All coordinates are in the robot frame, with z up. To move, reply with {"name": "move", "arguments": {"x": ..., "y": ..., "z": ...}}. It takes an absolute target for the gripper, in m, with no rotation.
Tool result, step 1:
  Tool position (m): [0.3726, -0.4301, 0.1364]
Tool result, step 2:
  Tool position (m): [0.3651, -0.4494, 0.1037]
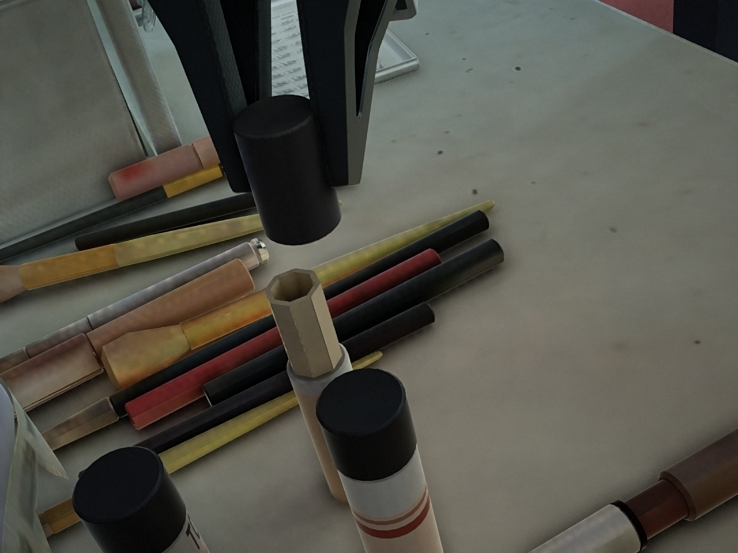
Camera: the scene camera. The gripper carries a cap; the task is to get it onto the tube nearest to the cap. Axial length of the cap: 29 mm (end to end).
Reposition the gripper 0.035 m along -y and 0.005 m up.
{"name": "move", "arguments": {"x": 0.3651, "y": -0.4844, "z": 0.1087}}
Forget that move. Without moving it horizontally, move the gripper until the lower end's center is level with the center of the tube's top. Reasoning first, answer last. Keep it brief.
Now at [0.3651, -0.4494, 0.1037]
Move by [0.0000, 0.0000, -0.0172]
x: 0.3651 + 0.0000 = 0.3651
y: -0.4494 + 0.0000 = -0.4494
z: 0.1037 - 0.0172 = 0.0865
Final answer: {"name": "move", "arguments": {"x": 0.3651, "y": -0.4494, "z": 0.0865}}
